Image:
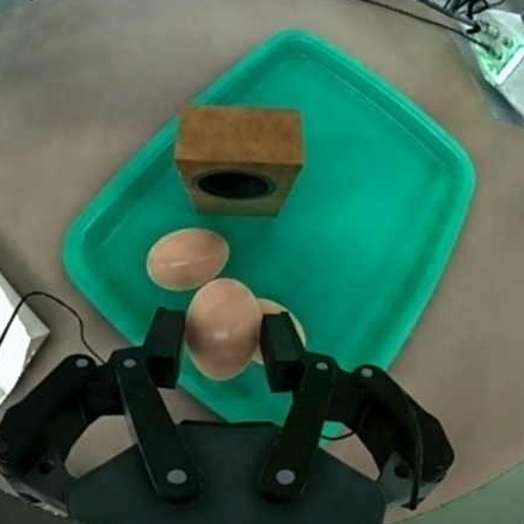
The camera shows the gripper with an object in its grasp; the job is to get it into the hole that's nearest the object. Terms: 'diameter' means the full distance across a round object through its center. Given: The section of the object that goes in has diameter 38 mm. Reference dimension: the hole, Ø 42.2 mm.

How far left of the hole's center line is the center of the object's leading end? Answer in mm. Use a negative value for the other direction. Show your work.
Leading end at [227, 278], hole at [233, 186]
Gap along the axis ≈ 53.4 mm
Pushed straight in, it lands at [231, 188]
Its miss has a component of 1.3 px left
Scale that way ≈ 1.68 px/mm
Offset = 1.3 / 1.68 = 0.8 mm
Answer: 0.8
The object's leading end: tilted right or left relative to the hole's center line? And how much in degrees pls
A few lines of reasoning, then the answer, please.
Leading end at [227, 278]
50 mm back along its center line: [220, 363]
If it were straight, that would be at [221, 365]
The difference has a component of 2.0 px left
At about 1.78 px/mm, that's 2.0 / 1.78 = 1.1 mm
Its back end leans asin(1.1 / 50) = 1° that way, so its leading end points right
Answer: right, 1°
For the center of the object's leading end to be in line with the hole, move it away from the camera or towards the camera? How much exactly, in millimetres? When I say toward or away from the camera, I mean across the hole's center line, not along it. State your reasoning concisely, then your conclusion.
Leading end at [227, 278], hole at [233, 186]
Gap along the axis ≈ 53.4 mm
Pushed straight in, it lands at [231, 188]
Its miss has a component of 1.6 px away from the camera
Scale that way ≈ 0.59 px/mm
Offset = 1.6 / 0.59 = 2.7 mm
Answer: towards, 2.7 mm
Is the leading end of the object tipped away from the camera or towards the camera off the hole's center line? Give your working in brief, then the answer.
If it were straight, the object would be seen about 87° from end-on
It's seen about 93° from end-on
Its back end leans 93 - 87 = 6° away from the camera, so its leading end points towards the camera
Answer: towards
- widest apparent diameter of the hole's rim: 71 px
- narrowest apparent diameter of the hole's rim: 25 px
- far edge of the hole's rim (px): [232, 198]
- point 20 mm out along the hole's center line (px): [231, 219]
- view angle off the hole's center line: 69°
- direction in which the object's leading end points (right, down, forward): [0.08, -0.98, 0.18]
